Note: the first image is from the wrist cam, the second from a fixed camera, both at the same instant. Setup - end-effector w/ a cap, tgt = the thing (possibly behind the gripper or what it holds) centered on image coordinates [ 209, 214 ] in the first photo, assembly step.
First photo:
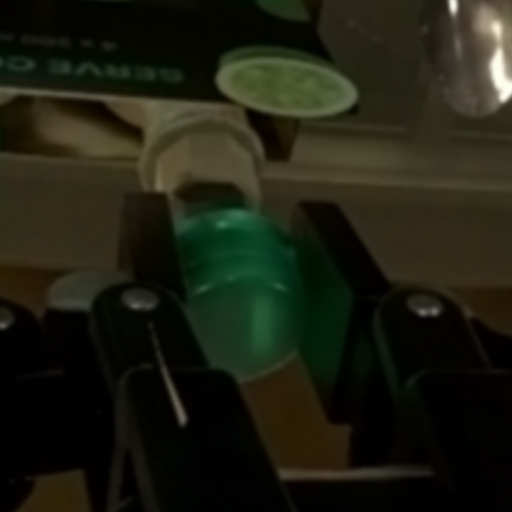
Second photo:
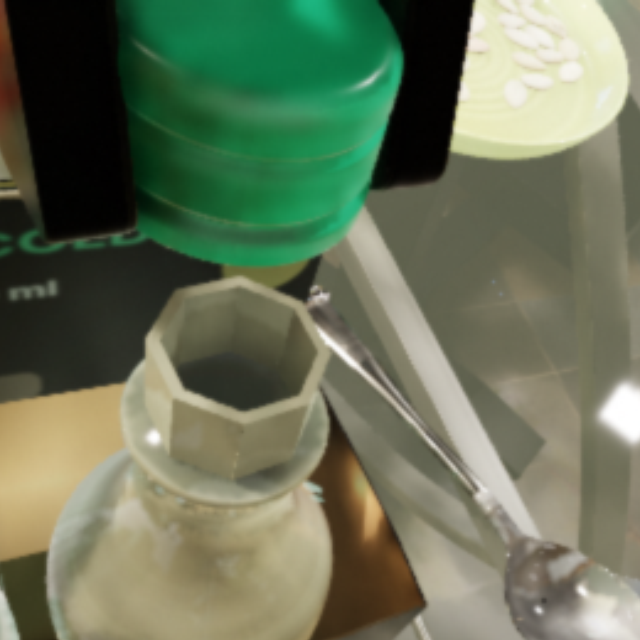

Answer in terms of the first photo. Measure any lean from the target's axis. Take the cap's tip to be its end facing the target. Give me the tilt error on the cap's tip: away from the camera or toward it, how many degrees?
Away from the camera, 2°

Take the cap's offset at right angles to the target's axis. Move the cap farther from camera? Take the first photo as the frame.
Yes

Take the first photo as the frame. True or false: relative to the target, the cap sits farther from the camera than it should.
False

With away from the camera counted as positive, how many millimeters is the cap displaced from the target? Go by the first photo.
-6 mm
